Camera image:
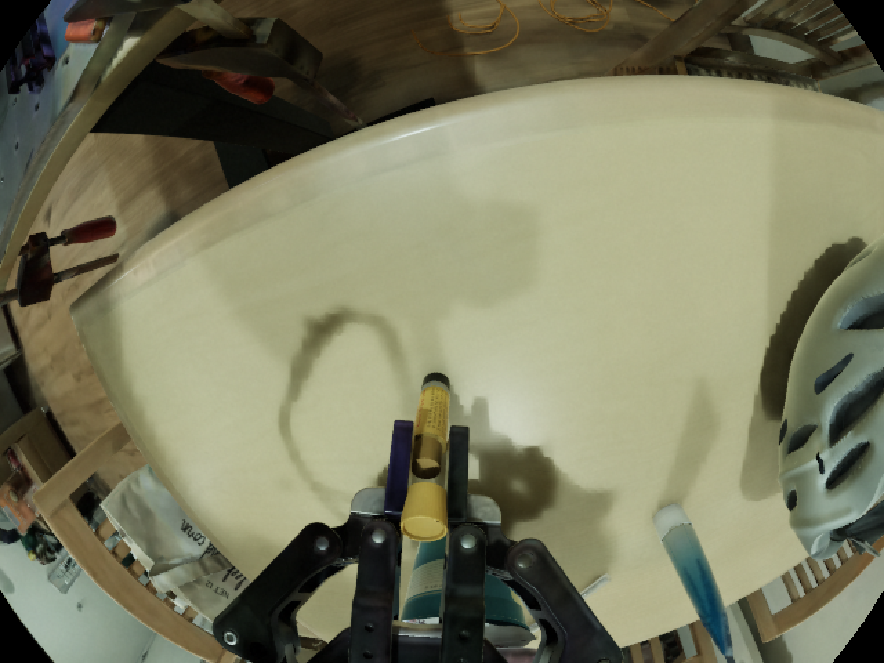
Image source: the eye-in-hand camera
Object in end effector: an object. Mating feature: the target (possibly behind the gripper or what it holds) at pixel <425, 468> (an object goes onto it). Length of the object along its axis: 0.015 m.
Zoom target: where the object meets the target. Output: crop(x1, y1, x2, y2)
crop(360, 410, 500, 550)
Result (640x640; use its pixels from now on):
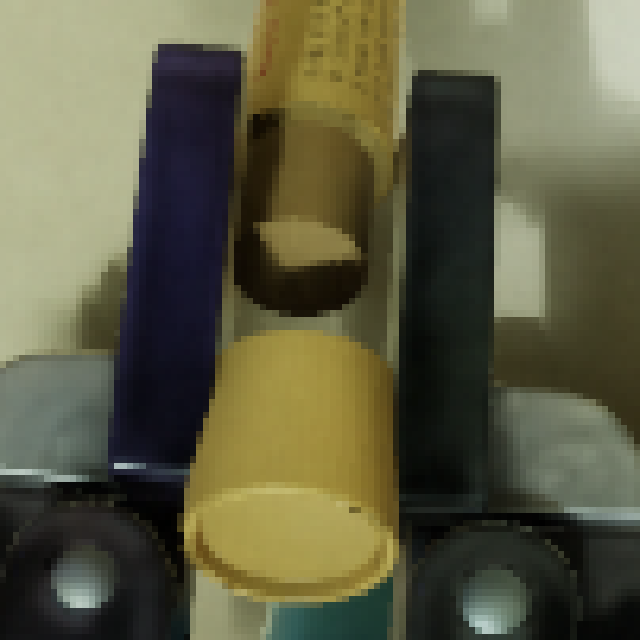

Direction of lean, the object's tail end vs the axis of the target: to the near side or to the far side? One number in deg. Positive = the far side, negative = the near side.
2
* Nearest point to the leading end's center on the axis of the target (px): (281, 386)
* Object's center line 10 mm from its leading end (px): (293, 492)
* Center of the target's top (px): (297, 269)
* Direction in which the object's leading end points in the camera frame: [0.03, -0.40, 0.92]
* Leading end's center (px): (302, 391)
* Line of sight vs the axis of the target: 44°
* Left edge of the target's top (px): (227, 259)
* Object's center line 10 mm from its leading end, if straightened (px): (290, 490)
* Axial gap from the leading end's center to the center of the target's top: 13.4 mm

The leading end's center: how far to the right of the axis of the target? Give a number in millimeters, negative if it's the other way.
1.6
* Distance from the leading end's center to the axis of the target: 1.6 mm
